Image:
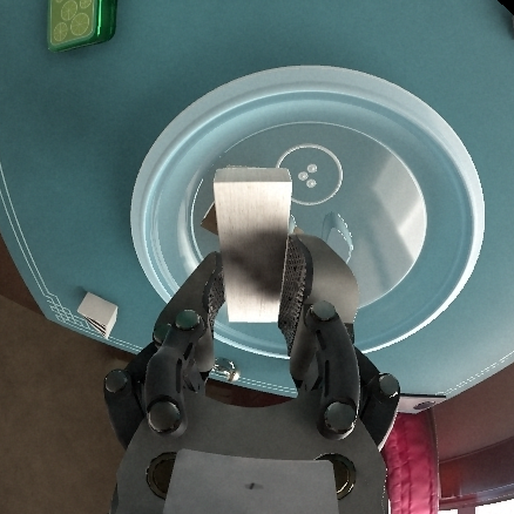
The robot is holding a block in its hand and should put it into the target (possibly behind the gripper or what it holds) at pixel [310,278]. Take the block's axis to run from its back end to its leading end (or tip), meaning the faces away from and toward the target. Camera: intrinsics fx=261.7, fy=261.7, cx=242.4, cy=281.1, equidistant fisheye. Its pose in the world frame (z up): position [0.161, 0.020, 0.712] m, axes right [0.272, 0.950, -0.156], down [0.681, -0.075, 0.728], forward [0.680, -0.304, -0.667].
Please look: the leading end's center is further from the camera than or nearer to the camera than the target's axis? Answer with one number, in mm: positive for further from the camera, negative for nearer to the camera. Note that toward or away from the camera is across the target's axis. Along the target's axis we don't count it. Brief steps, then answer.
Leading end at [252, 249], target at [310, 278]
Gap along the axis ≈ 9.7 mm
Pushed straight in, it lands at [255, 238]
Its miss has a component of 36.1 px nearer to the camera
Scale that way ≈ 1.29 px/mm
Offset = 36.1 / 1.29 = 28.0 mm
So: -28.0
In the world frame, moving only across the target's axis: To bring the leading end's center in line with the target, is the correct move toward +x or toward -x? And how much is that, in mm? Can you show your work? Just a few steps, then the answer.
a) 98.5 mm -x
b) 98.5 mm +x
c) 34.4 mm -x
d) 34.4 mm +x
Move to the right ≈ 33.4 mm, along [0.21, 0.98, 0.00]
Move further from the camera ≈ 27.9 mm, along [0.98, -0.21, 0.00]
x: 33.4 × 0.21 + 27.9 × 0.98 = 34.4 mm
So: d
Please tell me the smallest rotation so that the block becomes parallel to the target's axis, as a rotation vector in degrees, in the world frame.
[7, -2, 0]
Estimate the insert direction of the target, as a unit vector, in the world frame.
[0.00, 0.00, -1.00]
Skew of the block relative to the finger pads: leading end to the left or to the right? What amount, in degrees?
0°
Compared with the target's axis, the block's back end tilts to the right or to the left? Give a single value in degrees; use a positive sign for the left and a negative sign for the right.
-7
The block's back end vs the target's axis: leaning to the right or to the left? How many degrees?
Right, 7°
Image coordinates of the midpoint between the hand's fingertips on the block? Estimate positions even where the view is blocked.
[252, 256]
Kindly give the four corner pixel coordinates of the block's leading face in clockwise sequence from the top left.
[216, 168], [288, 167], [276, 303], [229, 303]
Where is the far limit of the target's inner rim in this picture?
[294, 356]
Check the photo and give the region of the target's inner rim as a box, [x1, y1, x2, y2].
[143, 93, 472, 357]
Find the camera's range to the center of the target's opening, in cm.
16.1 cm
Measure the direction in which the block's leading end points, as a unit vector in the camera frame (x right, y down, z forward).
[0.03, -0.73, 0.68]
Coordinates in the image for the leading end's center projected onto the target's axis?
[311, 289]
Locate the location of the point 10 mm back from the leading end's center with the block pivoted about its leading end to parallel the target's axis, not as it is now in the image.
[250, 262]
